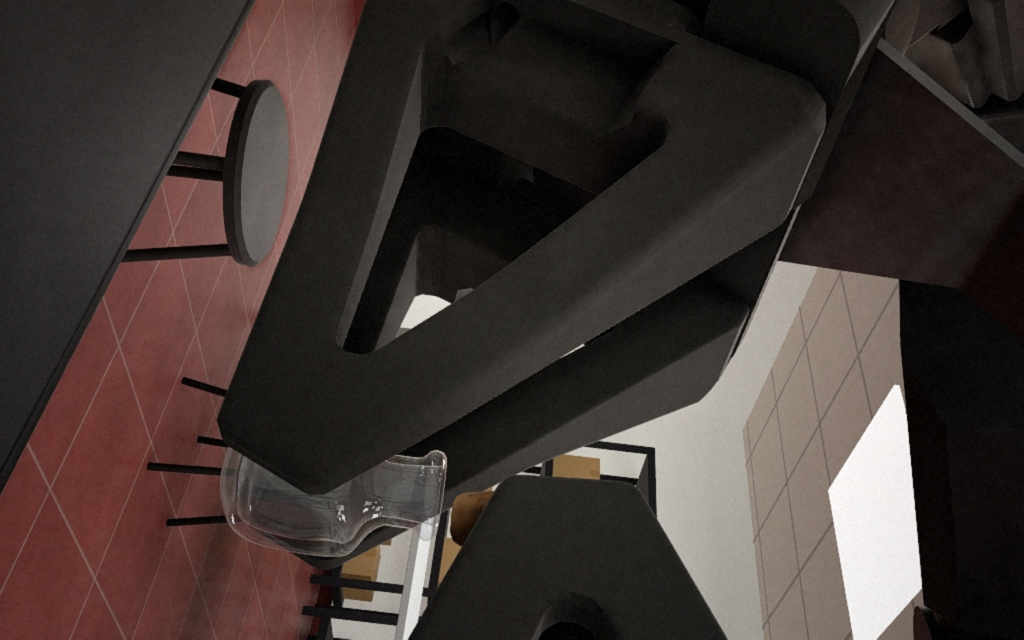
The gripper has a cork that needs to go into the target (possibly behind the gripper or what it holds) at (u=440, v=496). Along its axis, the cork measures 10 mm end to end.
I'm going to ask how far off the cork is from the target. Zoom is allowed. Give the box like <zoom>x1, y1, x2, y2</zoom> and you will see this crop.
<zoom>370, 420, 530, 580</zoom>
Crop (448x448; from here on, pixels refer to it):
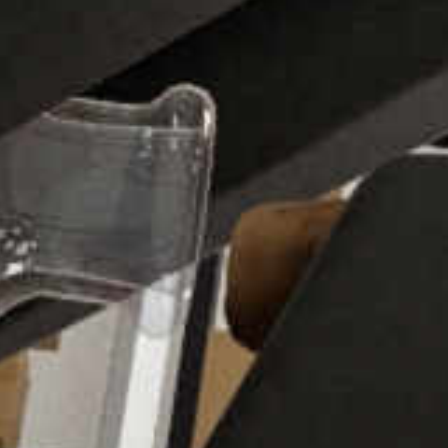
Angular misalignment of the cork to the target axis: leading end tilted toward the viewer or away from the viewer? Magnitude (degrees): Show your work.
If it were straight, the cork would be seen about 89° from end-on
It's seen about 75° from end-on
Its back end leans 89 - 75 = 14° toward the viewer, so its leading end points away from the viewer
Final answer: 14 degrees away
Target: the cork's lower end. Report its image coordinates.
(233, 273)
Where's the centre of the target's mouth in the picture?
(196, 214)
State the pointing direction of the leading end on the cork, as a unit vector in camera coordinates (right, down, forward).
[-0.97, -0.06, 0.22]
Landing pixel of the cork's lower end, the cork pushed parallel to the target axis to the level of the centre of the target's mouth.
(181, 267)
